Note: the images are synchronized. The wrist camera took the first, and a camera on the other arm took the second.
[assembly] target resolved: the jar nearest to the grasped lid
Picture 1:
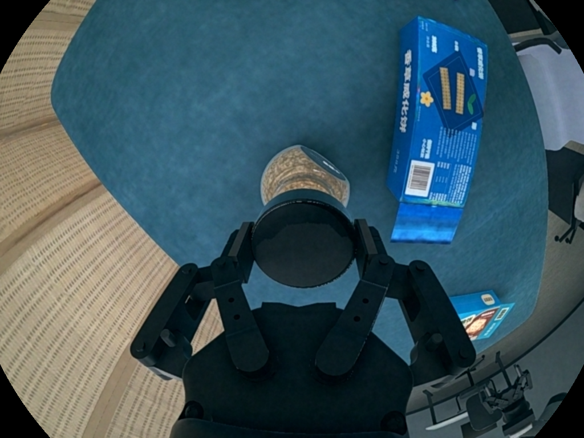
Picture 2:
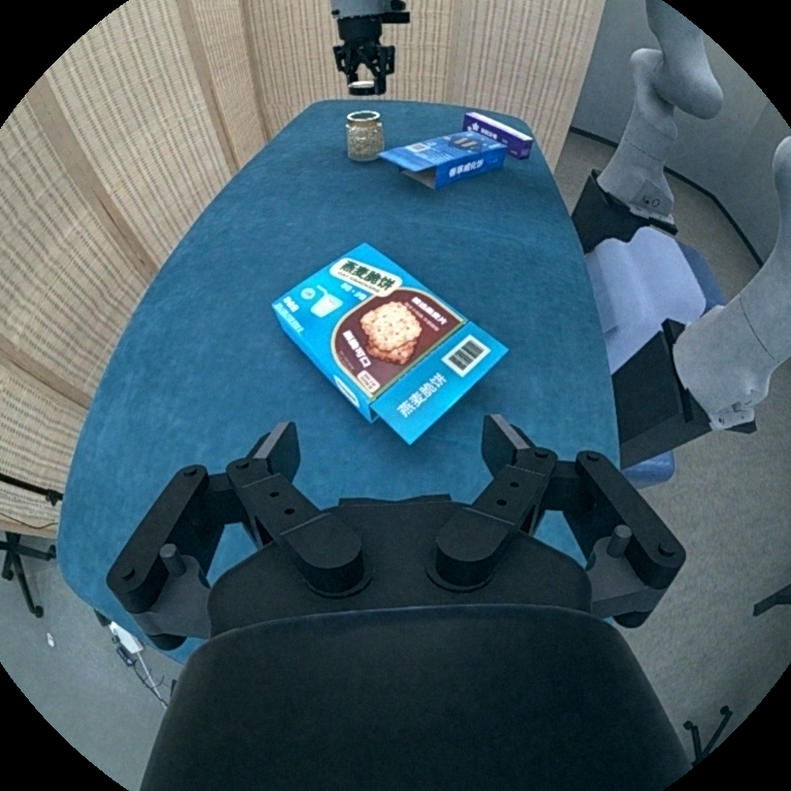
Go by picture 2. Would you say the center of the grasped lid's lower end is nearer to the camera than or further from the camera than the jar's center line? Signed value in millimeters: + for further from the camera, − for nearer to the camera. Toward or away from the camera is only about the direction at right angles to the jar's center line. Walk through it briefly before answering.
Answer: Picture 2: leading end at [365, 92], jar at [363, 115]
Picture 1: leading end at [304, 234], jar at [303, 210]
Let g be the gap along the axis, d the offset away from picture 2's camera, and s the offset to the right in picture 2
s ≈ 6.8 mm
In picture 2 it looks 50.6 mm out along the axis: 0.96 g + 0.3 d = 50.6
In picture 1 it looks 1.6 mm across the axis (right is positive): -0.81 d + 0.58 s = 1.6
Solving: g = 51.8 mm, d = 2.9 mm
Final answer: 2.9
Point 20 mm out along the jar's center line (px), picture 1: [303, 221]
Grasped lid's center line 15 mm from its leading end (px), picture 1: [303, 247]
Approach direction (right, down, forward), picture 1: [0.08, -0.46, 0.88]
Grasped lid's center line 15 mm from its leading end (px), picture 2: [365, 85]
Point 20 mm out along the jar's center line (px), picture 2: [363, 107]
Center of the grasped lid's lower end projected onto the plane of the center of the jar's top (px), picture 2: [366, 115]
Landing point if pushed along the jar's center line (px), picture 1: [306, 203]
